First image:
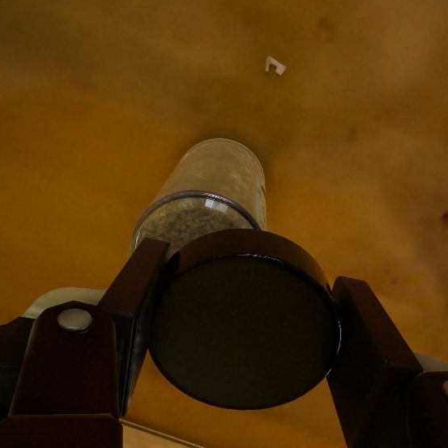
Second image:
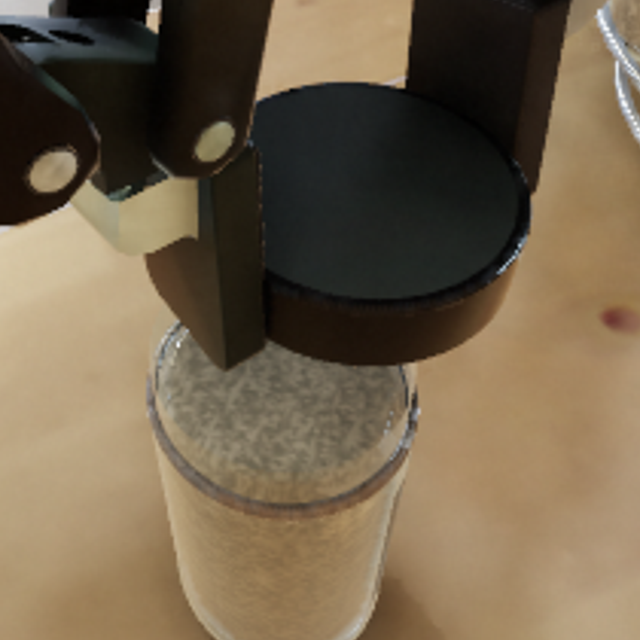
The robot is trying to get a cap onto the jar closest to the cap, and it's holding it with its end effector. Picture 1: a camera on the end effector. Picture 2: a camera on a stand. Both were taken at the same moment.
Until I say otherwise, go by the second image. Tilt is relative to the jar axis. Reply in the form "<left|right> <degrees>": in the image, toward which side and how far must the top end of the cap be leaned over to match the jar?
left 2
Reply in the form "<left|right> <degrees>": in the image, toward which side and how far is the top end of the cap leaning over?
right 2
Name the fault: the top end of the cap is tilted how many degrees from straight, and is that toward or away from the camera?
2 degrees away from the camera
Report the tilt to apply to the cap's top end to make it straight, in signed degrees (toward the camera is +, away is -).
+2°
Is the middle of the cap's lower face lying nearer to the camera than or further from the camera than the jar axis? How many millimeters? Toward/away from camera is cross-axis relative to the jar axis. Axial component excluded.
11.5 mm further
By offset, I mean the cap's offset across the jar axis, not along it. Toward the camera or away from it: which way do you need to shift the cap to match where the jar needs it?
Toward
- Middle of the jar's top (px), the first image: (192, 274)
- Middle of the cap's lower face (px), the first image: (241, 307)
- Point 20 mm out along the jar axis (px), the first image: (179, 317)
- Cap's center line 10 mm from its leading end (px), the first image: (241, 333)
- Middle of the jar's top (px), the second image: (278, 349)
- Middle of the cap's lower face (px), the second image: (347, 239)
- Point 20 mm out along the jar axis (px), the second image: (279, 271)
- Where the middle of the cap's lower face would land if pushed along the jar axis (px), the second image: (342, 294)
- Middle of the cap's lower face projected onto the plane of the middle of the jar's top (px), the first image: (243, 277)
